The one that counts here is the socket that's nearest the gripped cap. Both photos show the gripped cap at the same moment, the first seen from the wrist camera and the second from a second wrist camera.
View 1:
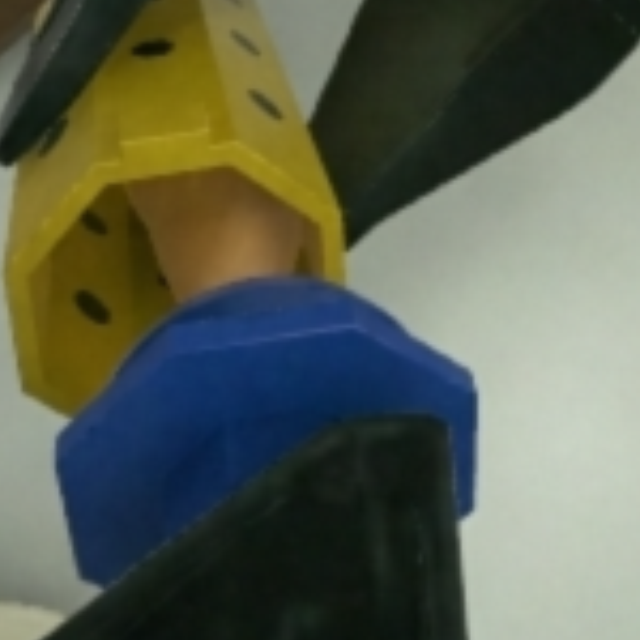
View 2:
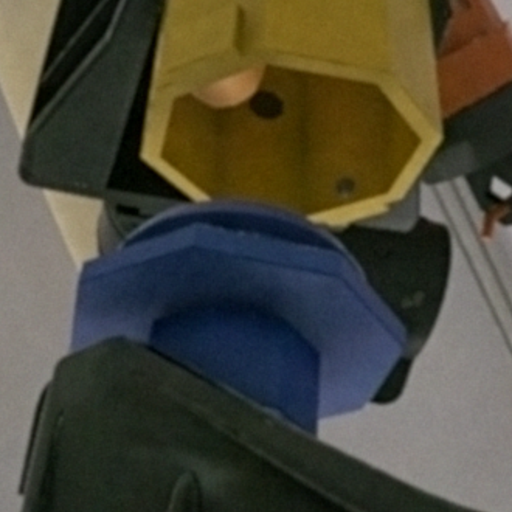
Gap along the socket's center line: 20.0 mm
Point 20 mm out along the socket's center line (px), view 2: (285, 259)
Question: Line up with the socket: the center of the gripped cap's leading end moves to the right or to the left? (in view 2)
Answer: Right
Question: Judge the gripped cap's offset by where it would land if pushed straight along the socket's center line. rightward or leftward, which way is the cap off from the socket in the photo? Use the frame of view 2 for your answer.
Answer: leftward
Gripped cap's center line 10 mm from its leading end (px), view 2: (234, 326)
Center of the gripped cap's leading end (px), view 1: (264, 381)
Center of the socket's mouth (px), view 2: (288, 149)
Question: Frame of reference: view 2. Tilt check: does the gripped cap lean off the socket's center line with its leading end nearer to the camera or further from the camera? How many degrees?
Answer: Further, 11°
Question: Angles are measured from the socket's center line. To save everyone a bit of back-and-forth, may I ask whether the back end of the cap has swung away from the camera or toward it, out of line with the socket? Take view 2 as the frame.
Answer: Toward
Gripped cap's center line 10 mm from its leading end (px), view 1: (272, 451)
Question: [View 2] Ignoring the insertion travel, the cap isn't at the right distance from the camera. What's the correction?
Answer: Bring it closer to the camera.
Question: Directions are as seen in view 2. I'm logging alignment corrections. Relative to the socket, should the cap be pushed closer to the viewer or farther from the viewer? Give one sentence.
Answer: It should be pushed closer to the viewer.
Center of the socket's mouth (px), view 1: (183, 303)
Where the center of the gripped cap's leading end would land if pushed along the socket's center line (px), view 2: (246, 165)
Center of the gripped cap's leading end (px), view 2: (240, 273)
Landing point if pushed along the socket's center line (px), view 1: (244, 287)
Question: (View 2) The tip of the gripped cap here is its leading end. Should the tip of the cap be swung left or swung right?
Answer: It should be swung left.
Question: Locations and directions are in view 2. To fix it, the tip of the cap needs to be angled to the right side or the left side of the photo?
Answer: It needs to be angled to the left side.
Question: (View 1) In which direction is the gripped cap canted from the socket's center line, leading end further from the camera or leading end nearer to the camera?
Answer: Nearer
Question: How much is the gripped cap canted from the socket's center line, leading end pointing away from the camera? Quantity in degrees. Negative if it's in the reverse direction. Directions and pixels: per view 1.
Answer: -10
